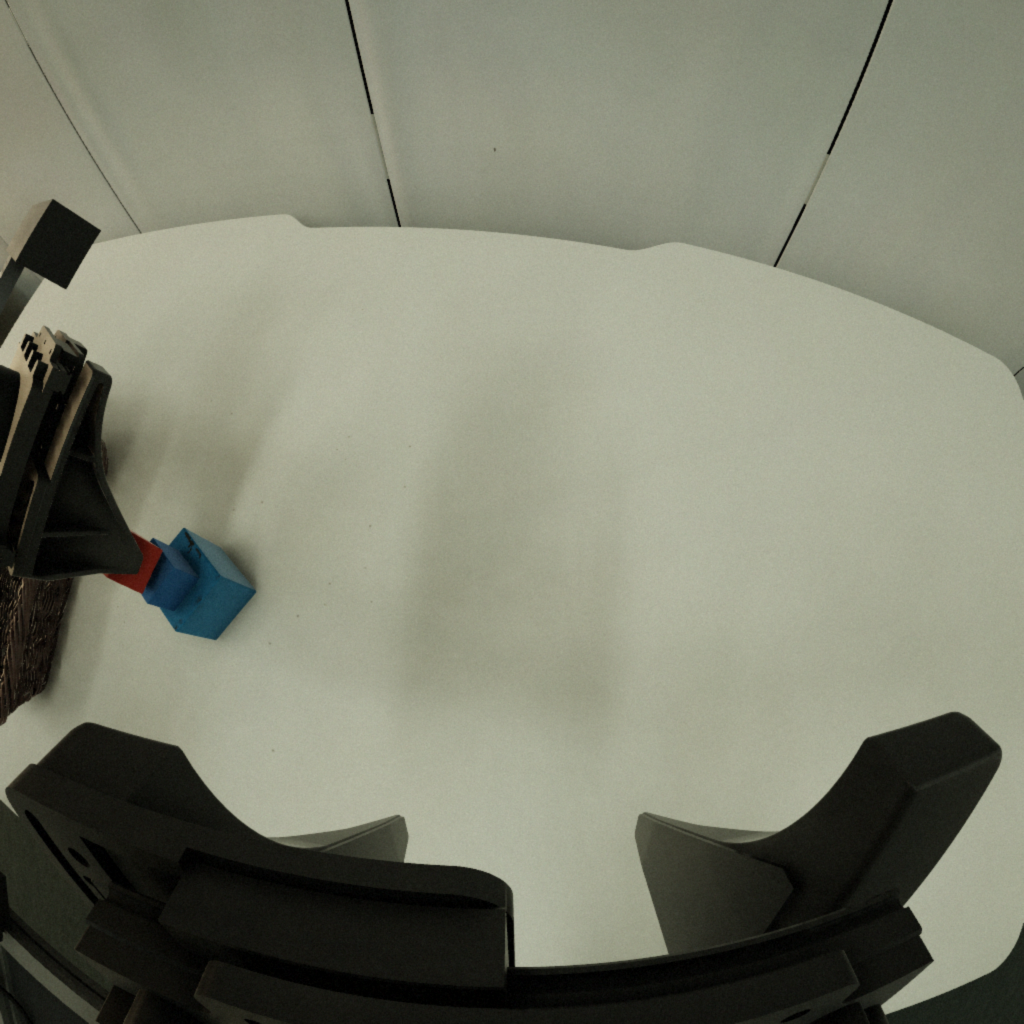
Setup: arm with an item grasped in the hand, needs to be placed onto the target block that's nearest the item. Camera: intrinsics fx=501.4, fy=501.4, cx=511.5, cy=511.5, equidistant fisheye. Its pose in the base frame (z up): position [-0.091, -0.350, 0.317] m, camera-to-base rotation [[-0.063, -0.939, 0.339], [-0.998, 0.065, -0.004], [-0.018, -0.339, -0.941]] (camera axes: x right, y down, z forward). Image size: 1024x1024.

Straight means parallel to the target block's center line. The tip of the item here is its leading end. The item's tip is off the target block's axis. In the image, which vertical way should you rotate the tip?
Up
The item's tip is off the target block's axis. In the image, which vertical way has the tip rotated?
Down
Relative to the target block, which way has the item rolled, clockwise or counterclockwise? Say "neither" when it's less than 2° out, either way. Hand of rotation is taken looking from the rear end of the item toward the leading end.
Counterclockwise
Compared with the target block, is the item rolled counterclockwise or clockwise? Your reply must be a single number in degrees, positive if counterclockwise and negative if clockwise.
18.3
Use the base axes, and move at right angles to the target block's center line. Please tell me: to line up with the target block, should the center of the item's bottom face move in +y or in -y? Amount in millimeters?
2.6 mm -y
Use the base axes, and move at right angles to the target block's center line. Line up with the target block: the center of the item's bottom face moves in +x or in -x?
-x
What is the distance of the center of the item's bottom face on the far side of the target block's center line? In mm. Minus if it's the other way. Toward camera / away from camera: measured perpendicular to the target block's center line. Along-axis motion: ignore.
3.1
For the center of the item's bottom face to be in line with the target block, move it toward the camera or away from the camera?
Toward
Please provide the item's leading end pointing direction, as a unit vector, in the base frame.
[-0.11, -0.14, -0.98]
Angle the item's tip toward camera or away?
away
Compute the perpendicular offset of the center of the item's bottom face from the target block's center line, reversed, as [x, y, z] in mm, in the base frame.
[-2.1, -2.6, 0.0]
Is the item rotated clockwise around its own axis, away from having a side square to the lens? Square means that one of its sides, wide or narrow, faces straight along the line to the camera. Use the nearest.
Yes
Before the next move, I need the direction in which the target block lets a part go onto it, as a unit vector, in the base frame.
[0.00, 0.00, -1.00]
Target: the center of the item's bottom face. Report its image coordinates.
[141, 564]
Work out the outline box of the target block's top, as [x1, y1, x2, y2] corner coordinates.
[126, 536, 174, 604]
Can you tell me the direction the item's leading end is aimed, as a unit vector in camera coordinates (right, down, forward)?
[0.16, 0.42, 0.89]
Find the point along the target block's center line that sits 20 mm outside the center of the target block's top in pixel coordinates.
[128, 561]
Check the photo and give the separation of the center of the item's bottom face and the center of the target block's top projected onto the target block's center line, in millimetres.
5.0
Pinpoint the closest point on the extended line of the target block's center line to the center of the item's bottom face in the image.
[144, 567]
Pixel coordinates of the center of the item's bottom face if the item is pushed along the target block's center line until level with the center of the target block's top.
[146, 566]
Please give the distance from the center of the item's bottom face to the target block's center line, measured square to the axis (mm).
3.4
